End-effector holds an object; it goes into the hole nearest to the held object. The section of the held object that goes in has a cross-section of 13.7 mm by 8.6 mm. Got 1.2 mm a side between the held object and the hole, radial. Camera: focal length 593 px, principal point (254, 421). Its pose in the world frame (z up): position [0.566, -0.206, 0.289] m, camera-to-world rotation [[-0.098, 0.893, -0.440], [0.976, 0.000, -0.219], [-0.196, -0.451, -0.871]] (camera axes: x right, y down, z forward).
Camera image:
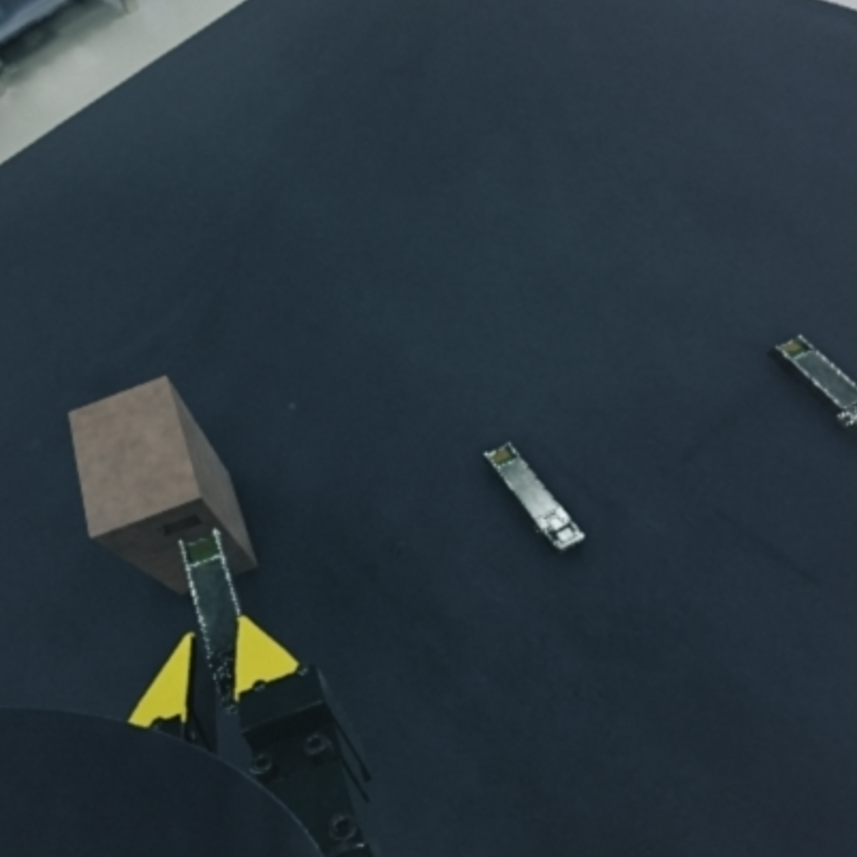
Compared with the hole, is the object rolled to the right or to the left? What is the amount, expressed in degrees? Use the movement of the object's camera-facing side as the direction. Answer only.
1° right

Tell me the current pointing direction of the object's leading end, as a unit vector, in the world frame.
[-0.91, -0.40, -0.04]

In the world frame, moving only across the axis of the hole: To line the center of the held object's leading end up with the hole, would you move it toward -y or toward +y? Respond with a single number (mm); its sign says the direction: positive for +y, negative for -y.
-8.5

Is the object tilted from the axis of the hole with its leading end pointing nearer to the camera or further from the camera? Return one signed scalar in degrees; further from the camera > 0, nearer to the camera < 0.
3

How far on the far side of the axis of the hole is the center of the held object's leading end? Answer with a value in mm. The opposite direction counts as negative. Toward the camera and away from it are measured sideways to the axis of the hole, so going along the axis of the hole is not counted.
-16.4

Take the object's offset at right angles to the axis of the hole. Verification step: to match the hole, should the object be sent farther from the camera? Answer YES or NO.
YES

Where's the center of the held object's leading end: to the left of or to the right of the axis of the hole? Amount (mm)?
6.0 mm right

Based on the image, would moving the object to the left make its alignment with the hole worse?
No

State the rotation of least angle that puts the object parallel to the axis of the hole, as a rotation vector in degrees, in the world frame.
[-1, 2, -1]

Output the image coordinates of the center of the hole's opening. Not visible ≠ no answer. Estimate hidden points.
(180, 525)

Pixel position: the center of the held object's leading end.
(200, 537)

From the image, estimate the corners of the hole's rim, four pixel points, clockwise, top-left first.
(156, 528), (195, 514), (203, 522), (165, 536)

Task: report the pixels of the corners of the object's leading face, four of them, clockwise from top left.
(178, 540), (215, 526), (221, 534), (185, 547)

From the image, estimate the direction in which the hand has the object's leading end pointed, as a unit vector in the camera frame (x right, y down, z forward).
[-0.29, -0.80, 0.53]

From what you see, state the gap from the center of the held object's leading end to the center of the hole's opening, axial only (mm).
12.9

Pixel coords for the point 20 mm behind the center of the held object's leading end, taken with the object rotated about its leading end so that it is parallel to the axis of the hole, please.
(215, 591)

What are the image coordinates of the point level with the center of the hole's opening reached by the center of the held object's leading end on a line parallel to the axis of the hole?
(191, 504)
